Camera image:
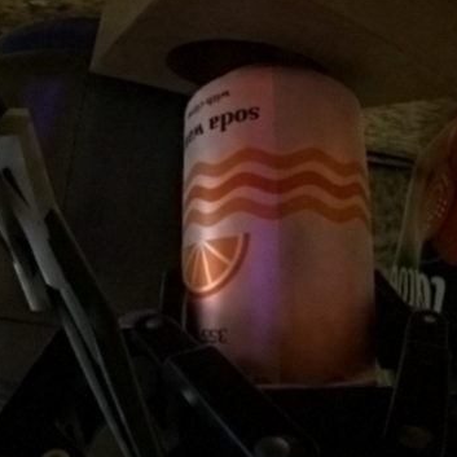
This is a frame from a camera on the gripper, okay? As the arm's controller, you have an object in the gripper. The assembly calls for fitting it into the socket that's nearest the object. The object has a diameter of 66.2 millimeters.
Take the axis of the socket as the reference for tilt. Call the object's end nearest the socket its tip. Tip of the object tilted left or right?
Left
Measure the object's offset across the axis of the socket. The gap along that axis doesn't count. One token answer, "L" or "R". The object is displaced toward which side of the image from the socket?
R
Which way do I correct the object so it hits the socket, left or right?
left
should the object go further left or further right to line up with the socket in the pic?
further left
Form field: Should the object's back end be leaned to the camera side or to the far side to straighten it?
The back end should be leaned 13° to the far side.
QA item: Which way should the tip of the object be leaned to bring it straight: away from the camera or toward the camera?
The tip should be leaned 13° toward the camera.
